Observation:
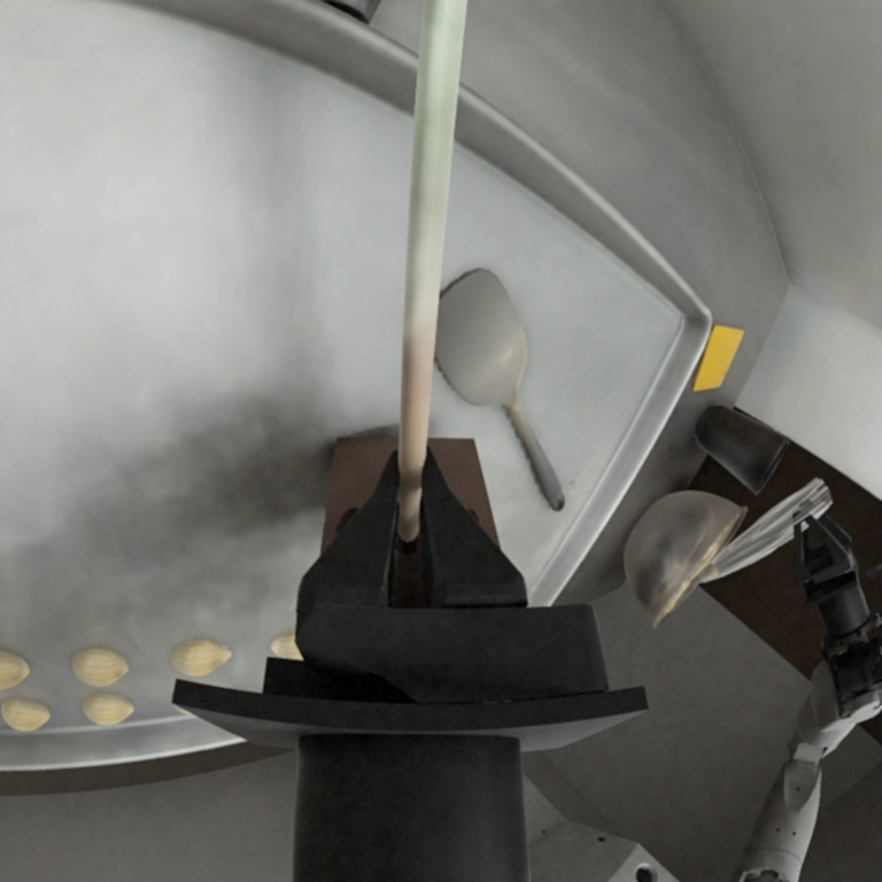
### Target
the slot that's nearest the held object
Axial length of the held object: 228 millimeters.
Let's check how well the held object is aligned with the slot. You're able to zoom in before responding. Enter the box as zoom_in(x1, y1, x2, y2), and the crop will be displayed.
zoom_in(230, 310, 560, 640)
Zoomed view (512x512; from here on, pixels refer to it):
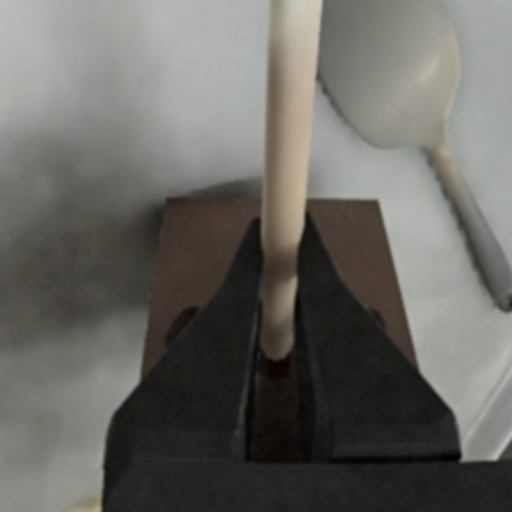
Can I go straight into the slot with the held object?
Not yet. Tilt the held object's rear end 7° further from the camera, pivoting on its leading end. Then slide it straight in.
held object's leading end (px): (277, 337)
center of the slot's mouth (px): (277, 341)
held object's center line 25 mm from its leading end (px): (280, 275)
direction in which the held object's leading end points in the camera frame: [-0.08, 0.73, 0.68]
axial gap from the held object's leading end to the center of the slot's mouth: 1.3 mm
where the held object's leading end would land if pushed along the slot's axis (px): (277, 341)
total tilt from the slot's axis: 7°
